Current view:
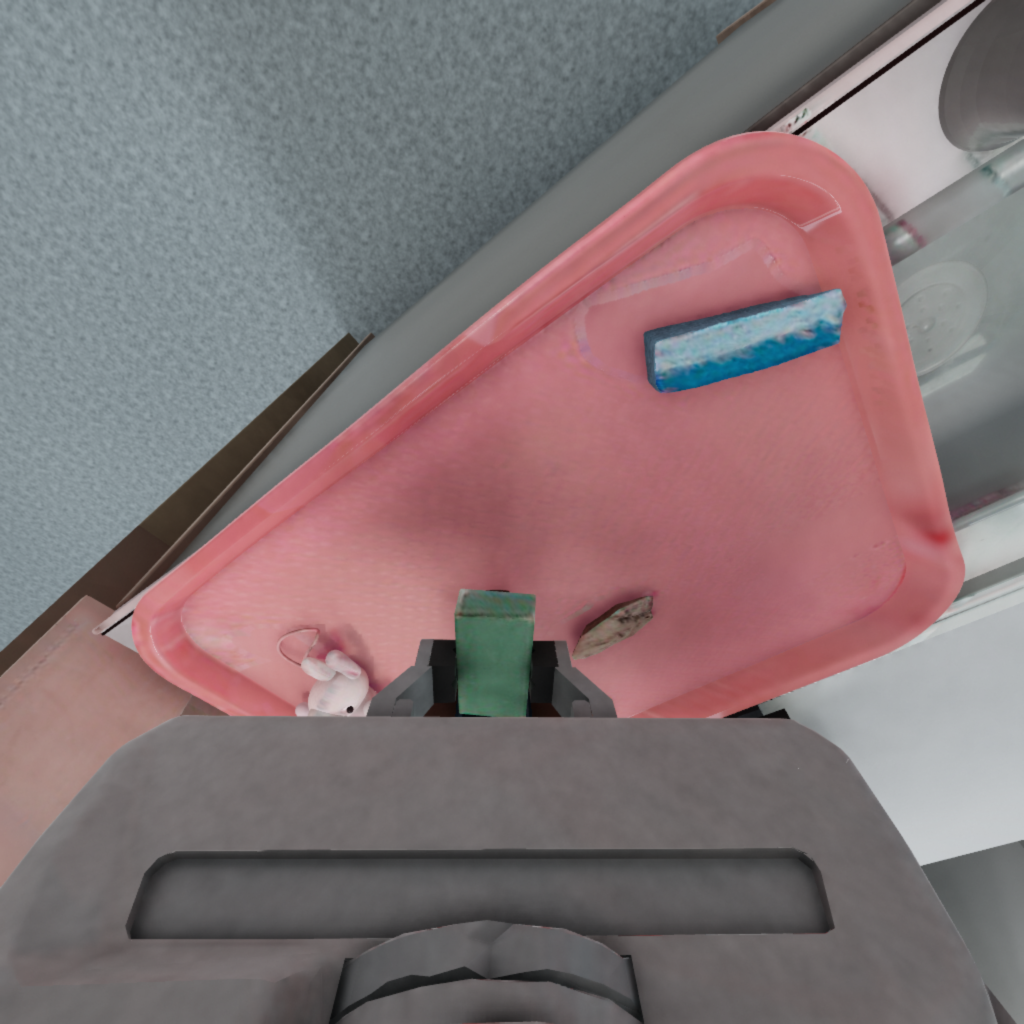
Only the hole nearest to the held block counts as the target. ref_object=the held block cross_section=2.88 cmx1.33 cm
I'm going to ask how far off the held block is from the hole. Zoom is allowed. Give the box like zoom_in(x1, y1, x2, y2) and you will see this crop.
zoom_in(390, 590, 600, 800)
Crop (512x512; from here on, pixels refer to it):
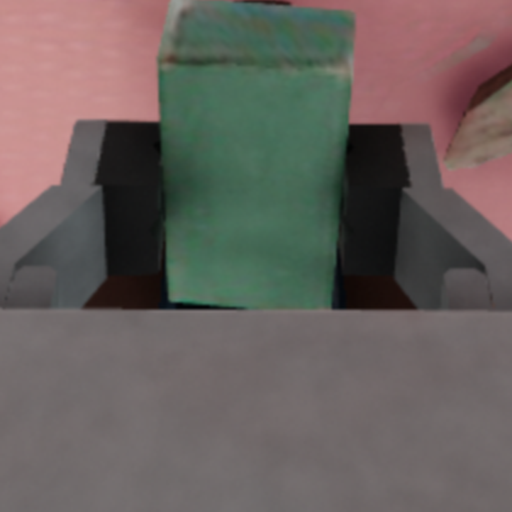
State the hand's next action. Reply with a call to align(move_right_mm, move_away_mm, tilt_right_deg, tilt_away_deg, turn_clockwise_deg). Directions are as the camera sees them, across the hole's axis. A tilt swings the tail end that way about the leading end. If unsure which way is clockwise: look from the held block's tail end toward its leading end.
align(0.1, 0.1, -1, 1, -5)
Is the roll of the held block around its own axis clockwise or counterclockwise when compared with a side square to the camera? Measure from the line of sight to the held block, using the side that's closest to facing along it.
clockwise
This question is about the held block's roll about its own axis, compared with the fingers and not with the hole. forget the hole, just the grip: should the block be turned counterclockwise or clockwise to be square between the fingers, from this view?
counterclockwise
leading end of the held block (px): (252, 276)
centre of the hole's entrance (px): (253, 285)
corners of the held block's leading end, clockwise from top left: (179, 237), (334, 250), (330, 317), (167, 303)
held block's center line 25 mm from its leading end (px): (254, 189)
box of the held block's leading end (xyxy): [167, 237, 334, 317]
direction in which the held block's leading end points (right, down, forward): [-0.04, 0.82, 0.57]
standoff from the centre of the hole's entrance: 3.0 mm
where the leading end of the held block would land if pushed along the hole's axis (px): (252, 286)
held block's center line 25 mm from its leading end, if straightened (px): (252, 186)
